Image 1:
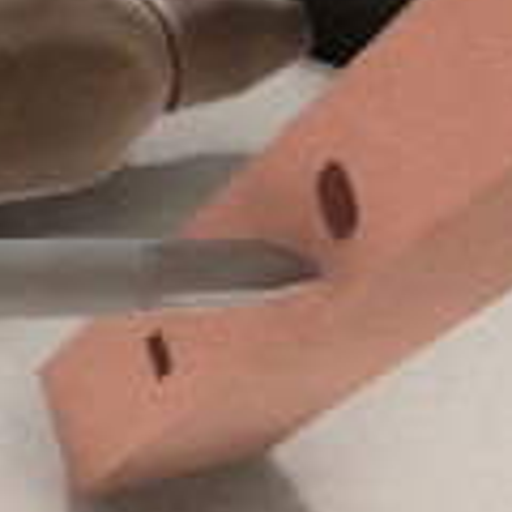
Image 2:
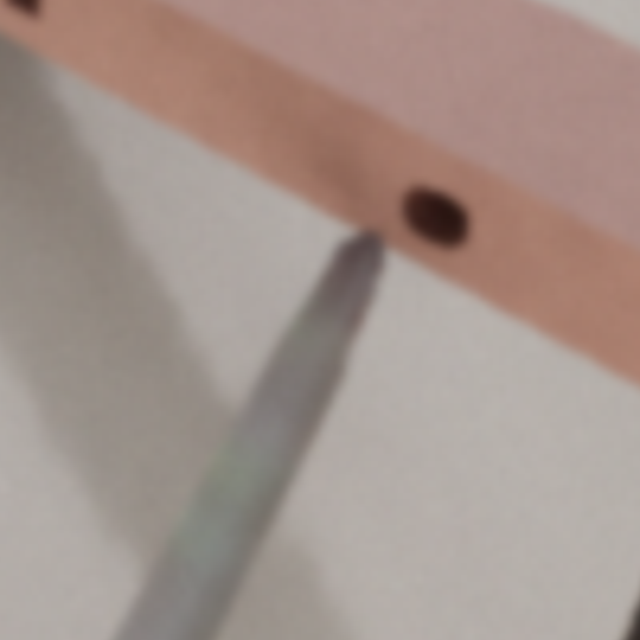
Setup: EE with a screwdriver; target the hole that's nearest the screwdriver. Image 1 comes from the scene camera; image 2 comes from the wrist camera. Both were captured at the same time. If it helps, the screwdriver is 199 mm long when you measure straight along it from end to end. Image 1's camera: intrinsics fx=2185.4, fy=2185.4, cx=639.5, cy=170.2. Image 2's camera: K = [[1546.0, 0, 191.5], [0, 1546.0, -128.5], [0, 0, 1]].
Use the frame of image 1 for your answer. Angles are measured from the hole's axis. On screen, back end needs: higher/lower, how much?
Lower, 10°
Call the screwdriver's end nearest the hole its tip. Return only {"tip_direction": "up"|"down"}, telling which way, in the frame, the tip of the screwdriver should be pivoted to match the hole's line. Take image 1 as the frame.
{"tip_direction": "up"}
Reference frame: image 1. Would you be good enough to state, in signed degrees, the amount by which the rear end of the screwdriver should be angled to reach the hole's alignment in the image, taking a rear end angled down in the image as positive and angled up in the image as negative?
+10°
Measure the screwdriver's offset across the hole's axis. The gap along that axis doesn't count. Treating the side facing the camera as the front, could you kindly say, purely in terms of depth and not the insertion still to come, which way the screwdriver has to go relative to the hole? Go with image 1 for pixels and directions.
Toward the front
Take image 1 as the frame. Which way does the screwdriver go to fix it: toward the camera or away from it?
Toward the camera, 3 mm.
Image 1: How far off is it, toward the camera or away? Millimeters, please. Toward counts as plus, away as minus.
-3 mm
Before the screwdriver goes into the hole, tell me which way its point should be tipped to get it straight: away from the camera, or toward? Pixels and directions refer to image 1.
Toward
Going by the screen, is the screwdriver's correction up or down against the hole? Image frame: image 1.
The correction is up on the screen.
